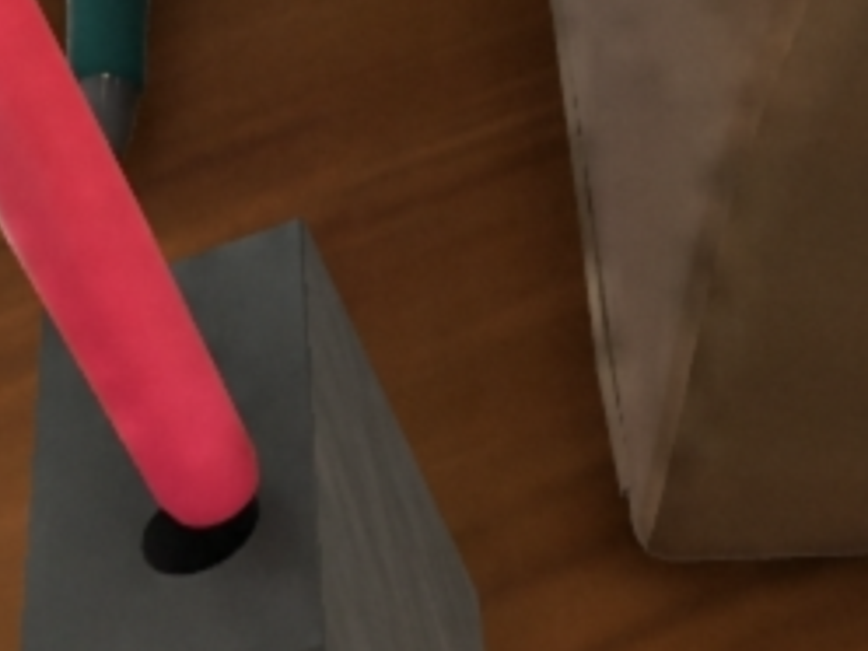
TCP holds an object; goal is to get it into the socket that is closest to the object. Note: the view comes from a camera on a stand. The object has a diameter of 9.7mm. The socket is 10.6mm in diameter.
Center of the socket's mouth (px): [200, 527]
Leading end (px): [218, 500]
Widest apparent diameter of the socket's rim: 128 px
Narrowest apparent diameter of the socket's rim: 81 px
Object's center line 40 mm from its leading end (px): [11, 103]
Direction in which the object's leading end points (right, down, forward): [0.39, 0.63, 0.67]
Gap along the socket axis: 1.3 mm
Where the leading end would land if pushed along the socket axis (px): [224, 510]
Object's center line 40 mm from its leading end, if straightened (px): [1, 107]
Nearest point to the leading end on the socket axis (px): [193, 516]
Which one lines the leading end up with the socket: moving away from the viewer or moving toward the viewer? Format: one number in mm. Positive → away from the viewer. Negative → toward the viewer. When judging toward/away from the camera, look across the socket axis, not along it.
-0.3
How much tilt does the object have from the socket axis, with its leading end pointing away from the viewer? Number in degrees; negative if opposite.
0
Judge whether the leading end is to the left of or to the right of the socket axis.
Right
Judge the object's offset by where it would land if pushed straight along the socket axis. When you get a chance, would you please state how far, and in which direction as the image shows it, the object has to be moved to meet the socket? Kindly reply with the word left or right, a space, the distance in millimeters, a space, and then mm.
left 2.4 mm
